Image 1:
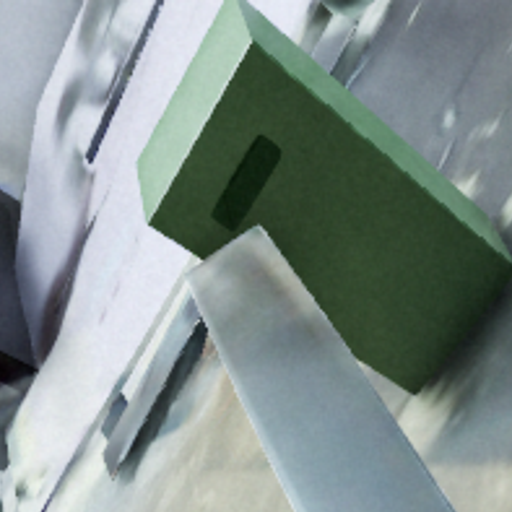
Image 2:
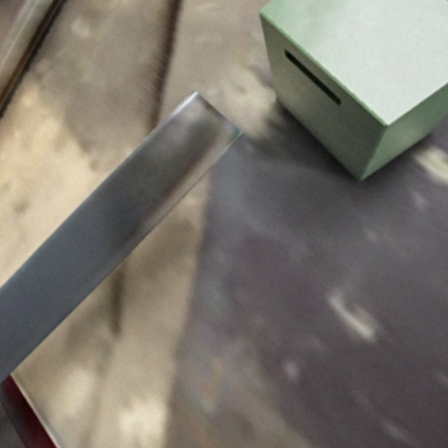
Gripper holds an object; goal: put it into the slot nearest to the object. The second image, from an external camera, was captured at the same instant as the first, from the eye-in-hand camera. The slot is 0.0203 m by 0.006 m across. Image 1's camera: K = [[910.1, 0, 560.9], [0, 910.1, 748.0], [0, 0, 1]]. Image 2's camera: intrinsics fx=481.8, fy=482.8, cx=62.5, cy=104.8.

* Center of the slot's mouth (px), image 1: x=246, y=184
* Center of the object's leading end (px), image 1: x=227, y=258
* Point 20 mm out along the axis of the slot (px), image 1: x=260, y=230
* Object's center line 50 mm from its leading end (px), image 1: x=300, y=387
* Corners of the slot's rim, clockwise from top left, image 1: x=259, y=131, x=285, y=151, x=234, y=234, x=208, y=216
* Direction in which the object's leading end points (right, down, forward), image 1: [-0.44, -0.71, 0.54]
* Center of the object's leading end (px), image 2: x=218, y=111
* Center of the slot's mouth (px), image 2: x=311, y=76
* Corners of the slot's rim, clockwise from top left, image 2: x=283, y=47, x=341, y=100, x=340, y=107, x=285, y=55
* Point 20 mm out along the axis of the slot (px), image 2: x=249, y=123
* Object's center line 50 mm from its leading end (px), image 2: x=95, y=237
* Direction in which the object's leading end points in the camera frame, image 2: [0.67, -0.73, -0.15]
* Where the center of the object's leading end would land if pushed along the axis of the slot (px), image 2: x=292, y=54
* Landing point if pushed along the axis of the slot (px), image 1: x=213, y=200
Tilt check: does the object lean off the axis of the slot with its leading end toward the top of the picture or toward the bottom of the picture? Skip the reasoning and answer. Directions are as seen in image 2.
Up
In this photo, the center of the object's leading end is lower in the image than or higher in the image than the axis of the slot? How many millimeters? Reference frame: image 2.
Higher, 8 mm
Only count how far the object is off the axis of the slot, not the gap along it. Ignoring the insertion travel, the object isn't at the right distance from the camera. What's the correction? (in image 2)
Move it farther from the camera.
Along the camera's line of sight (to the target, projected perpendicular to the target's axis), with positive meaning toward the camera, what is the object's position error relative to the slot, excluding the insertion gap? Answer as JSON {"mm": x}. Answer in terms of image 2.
{"mm": 2}
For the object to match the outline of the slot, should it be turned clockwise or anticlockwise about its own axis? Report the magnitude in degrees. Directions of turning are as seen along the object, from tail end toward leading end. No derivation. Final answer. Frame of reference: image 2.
Anticlockwise, 24.8°
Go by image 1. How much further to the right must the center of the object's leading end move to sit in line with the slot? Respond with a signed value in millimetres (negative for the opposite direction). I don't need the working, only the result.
7
